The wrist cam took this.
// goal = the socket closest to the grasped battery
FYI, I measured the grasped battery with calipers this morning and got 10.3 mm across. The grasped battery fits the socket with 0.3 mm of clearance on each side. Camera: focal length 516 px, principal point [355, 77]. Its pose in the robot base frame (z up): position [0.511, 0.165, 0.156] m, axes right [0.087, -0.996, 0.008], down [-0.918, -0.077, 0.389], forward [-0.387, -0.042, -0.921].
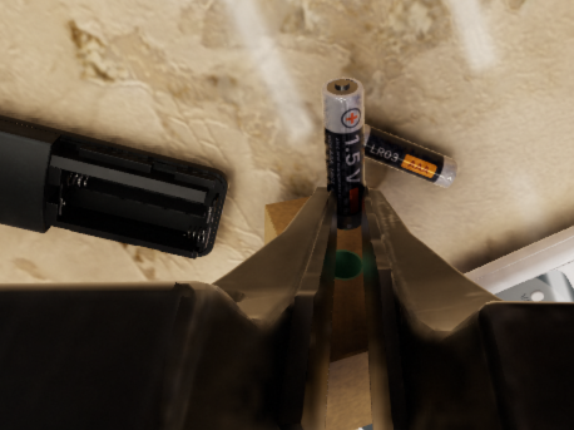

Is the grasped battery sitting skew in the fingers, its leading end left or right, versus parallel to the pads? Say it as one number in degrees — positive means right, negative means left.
1
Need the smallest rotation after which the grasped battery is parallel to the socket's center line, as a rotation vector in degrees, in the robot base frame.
[0, 7, -6]
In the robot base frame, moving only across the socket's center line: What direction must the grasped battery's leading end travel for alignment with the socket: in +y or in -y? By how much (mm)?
-y, 0.2 mm
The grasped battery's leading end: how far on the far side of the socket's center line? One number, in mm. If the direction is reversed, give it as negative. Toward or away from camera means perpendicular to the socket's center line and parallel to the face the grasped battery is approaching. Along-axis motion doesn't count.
0.5
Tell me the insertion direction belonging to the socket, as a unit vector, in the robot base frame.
[-1.00, 0.00, 0.00]
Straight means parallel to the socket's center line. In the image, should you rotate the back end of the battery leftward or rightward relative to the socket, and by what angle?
Rightward, 6°
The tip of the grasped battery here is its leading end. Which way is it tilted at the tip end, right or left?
right
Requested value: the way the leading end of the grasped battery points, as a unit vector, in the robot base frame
[-0.99, -0.11, -0.12]
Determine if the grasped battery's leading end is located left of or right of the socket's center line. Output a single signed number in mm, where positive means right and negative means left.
-0.3
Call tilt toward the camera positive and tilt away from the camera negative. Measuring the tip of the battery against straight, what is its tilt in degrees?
-7°
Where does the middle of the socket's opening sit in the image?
[343, 264]
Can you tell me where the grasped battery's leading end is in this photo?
[347, 217]
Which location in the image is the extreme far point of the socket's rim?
[344, 251]
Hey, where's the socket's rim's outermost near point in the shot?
[342, 278]
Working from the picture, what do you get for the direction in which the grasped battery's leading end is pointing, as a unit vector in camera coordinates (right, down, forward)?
[0.02, 0.87, 0.50]
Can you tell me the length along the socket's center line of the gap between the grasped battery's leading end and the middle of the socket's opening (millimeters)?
16.6 mm
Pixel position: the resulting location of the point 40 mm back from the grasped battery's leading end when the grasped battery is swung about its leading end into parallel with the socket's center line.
[359, 88]
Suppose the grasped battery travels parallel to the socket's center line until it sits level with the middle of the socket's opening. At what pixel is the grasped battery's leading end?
[342, 263]
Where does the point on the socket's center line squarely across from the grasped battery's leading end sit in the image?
[347, 218]
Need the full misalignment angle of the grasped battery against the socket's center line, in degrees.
9°
